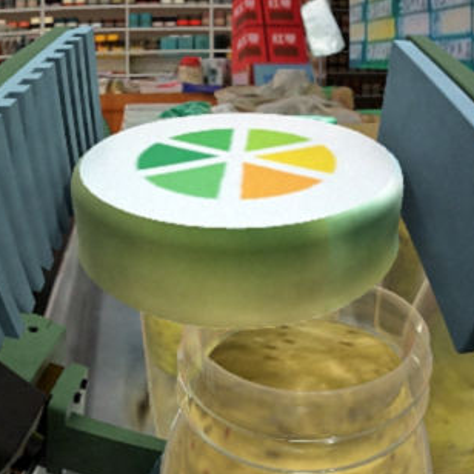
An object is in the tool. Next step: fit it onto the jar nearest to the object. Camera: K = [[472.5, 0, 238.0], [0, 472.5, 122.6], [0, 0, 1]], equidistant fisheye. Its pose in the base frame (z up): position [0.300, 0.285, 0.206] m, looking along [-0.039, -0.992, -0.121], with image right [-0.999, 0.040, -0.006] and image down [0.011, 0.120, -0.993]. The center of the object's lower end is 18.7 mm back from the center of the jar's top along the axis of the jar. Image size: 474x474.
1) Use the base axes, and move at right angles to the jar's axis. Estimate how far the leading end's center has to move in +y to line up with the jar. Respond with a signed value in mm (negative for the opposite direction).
0.7

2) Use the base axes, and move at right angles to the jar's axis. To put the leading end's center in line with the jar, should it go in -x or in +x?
-x

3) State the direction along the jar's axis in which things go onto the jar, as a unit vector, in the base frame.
[0.00, 0.00, -1.00]

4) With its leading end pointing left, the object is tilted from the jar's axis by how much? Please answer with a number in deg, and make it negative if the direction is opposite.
1

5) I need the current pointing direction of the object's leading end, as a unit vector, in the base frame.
[-0.01, -0.16, -0.99]

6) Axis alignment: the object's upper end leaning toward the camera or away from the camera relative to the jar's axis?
toward

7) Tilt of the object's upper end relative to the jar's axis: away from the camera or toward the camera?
toward

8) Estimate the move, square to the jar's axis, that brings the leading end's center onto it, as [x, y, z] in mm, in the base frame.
[-12.4, 0.7, 0.0]
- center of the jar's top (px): (307, 323)
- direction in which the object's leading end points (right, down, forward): [0.01, 0.96, 0.28]
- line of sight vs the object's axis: 61°
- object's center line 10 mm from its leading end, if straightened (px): (236, 168)
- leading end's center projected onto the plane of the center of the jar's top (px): (238, 324)
